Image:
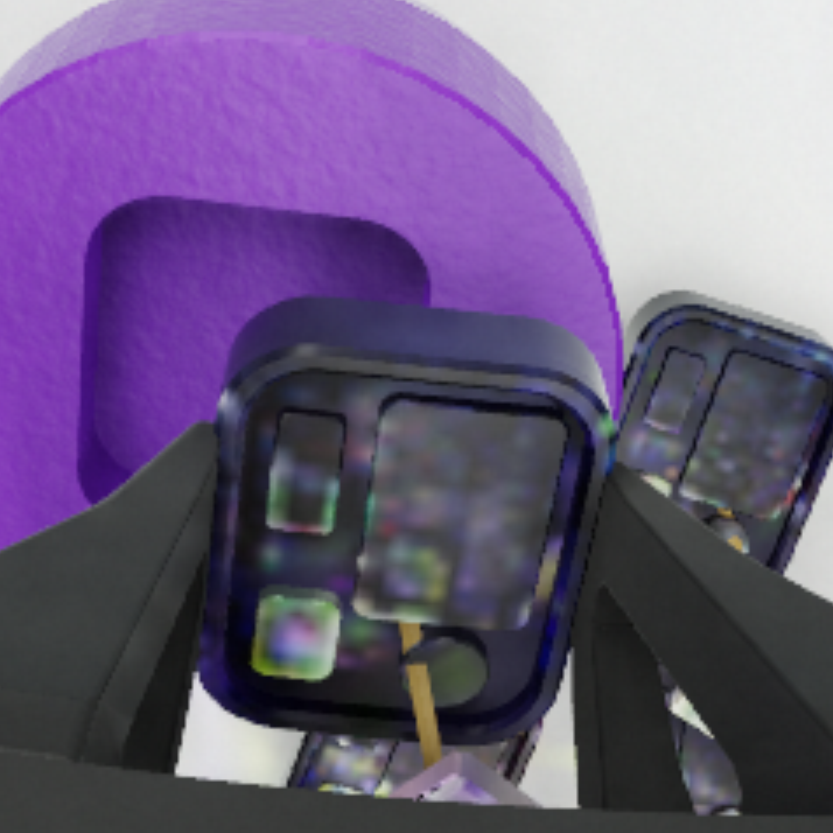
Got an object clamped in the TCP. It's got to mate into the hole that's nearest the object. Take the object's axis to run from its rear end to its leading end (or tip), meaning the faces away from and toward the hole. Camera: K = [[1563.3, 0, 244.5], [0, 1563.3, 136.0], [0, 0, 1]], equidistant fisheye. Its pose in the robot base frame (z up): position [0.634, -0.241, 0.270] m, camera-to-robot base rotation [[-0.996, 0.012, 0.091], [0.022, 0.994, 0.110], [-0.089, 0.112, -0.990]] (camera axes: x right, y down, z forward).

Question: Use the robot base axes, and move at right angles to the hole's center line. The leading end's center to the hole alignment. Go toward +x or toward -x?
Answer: +x

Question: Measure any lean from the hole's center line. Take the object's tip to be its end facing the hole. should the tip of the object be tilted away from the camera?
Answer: no

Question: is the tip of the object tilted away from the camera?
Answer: yes

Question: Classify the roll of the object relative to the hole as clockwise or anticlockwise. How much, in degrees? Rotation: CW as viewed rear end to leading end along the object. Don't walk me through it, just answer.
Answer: anticlockwise, 0.2°

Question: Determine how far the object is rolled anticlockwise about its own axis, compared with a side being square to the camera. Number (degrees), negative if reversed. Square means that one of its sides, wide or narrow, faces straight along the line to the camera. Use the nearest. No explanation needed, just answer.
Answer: -7.9

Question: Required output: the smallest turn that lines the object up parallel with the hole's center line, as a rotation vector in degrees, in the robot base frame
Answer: [-3, 1, 0]

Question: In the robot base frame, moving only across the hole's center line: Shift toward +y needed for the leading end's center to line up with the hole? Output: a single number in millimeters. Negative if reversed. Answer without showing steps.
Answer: 3

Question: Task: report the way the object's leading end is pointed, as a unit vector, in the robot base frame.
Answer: [0.00, -0.23, -0.97]

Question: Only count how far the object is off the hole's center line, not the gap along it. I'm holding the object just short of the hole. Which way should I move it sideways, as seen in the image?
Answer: Left.

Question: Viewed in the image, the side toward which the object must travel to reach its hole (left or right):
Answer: Left

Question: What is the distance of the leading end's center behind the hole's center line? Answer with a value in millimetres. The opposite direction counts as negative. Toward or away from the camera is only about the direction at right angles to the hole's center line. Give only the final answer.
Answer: -5
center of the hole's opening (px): [246, 389]
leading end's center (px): [396, 501]
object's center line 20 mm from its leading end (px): [397, 609]
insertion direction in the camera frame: [0.10, -0.39, 0.91]
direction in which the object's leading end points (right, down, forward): [0.08, -0.34, 0.94]
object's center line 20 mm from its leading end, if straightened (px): [393, 619]
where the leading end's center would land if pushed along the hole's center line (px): [400, 367]
